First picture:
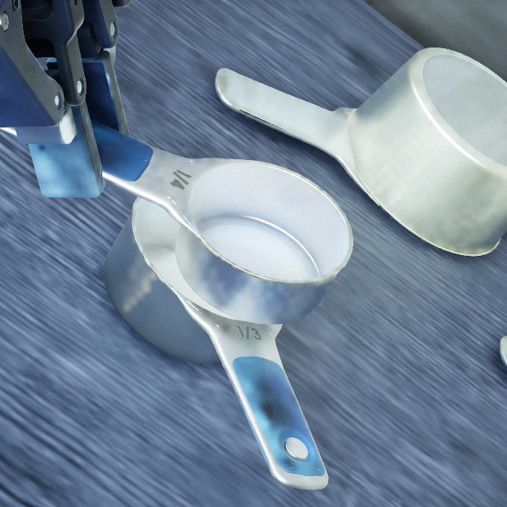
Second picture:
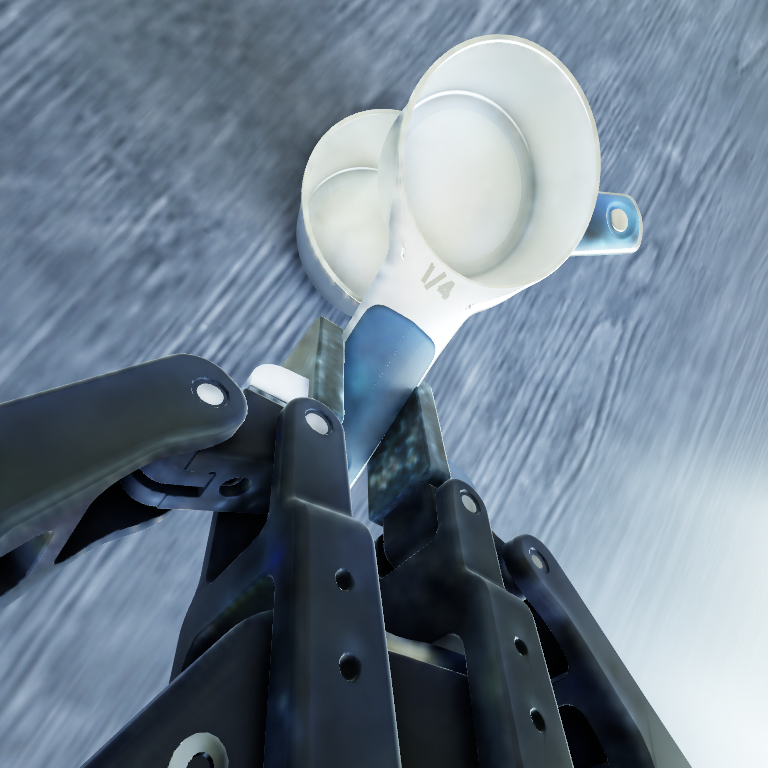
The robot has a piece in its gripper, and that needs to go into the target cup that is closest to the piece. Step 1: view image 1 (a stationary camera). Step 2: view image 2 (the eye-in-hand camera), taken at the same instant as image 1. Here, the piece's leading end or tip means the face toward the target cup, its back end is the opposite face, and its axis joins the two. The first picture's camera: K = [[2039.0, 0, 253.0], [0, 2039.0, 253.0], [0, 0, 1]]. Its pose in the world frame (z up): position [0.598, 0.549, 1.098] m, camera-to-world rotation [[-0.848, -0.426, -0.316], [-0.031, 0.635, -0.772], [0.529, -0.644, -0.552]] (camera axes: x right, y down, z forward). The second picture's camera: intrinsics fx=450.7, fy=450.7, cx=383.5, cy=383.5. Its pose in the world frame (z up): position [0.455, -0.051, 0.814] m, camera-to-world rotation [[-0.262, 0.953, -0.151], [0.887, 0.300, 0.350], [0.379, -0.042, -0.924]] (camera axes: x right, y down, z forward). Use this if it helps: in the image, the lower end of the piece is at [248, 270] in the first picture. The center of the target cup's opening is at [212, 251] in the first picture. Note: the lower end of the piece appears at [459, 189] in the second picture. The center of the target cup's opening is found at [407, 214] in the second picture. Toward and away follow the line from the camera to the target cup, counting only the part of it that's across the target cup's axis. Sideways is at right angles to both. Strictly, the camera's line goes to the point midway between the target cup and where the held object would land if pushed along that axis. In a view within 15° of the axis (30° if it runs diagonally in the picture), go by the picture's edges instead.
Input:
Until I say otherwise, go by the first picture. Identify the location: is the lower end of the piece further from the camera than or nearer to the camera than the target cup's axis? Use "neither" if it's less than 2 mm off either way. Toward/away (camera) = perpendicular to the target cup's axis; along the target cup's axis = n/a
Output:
nearer
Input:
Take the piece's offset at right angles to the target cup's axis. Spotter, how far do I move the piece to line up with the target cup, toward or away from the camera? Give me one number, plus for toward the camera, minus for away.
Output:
-6.7 mm
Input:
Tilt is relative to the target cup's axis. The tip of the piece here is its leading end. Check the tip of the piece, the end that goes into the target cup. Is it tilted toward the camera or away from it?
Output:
Away from it
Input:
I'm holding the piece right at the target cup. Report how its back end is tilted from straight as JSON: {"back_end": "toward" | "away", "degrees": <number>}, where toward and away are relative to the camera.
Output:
{"back_end": "toward", "degrees": 8}
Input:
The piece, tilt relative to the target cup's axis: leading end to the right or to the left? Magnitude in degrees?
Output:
12° right
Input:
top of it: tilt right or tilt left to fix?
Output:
right
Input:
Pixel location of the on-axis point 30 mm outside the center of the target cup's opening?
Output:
[256, 196]
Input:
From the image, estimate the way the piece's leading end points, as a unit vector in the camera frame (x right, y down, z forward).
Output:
[-0.30, 0.70, 0.64]
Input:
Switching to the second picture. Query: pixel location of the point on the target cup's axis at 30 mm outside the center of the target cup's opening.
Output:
[458, 167]
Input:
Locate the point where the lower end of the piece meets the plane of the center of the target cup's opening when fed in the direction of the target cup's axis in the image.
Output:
[446, 200]
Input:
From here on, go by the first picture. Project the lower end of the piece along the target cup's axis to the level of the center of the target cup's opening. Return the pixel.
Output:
[236, 284]
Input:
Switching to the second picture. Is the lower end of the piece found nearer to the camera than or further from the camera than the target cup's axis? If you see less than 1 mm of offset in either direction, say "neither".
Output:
further
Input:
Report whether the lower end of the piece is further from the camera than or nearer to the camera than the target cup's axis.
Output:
further
